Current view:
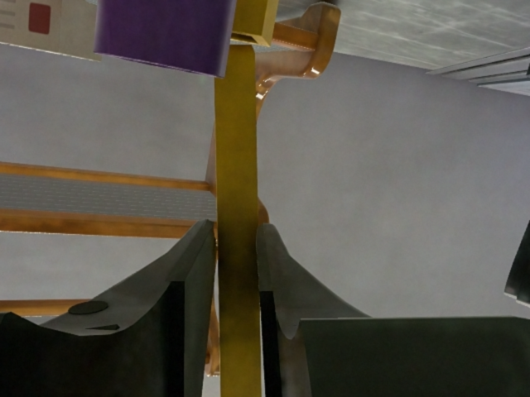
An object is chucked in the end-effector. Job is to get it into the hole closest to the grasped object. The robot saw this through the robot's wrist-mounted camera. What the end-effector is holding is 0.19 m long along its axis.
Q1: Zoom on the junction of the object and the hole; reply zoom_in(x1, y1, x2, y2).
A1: zoom_in(150, 0, 340, 190)
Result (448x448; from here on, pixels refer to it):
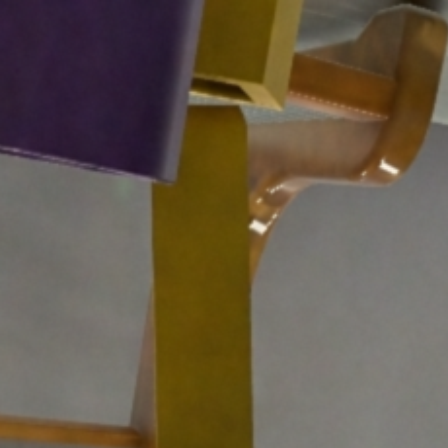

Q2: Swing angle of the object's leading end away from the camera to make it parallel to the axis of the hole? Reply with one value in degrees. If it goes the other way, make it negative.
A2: -14.9

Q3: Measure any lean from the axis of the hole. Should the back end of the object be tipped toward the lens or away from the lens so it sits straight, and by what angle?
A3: Away from the lens, 14.9°

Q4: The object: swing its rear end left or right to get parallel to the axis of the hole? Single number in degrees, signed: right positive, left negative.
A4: -10.0

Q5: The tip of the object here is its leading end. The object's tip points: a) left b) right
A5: a

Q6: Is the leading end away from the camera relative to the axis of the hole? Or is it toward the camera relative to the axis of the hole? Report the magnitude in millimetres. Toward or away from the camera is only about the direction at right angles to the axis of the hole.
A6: Can't tell exactly from this view: somewhere between 4.0 mm toward and 7.0 mm away. I'd look again from closer, or from another side.

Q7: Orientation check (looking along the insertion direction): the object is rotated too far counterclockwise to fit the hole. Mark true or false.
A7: False

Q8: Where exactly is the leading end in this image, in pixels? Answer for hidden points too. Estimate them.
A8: [197, 118]

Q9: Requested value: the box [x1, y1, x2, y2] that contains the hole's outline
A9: [119, 63, 252, 102]

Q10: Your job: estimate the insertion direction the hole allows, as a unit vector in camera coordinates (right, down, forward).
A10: [0.18, -0.96, -0.23]

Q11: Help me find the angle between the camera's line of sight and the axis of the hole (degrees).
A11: 83.5

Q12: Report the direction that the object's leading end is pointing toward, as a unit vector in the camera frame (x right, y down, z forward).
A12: [-0.02, -1.00, 0.00]

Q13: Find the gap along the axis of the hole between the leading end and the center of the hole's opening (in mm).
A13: 4.5

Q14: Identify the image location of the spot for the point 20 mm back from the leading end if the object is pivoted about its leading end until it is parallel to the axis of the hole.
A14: [175, 251]

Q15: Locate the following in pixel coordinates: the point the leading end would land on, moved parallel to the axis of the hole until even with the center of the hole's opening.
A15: [202, 86]
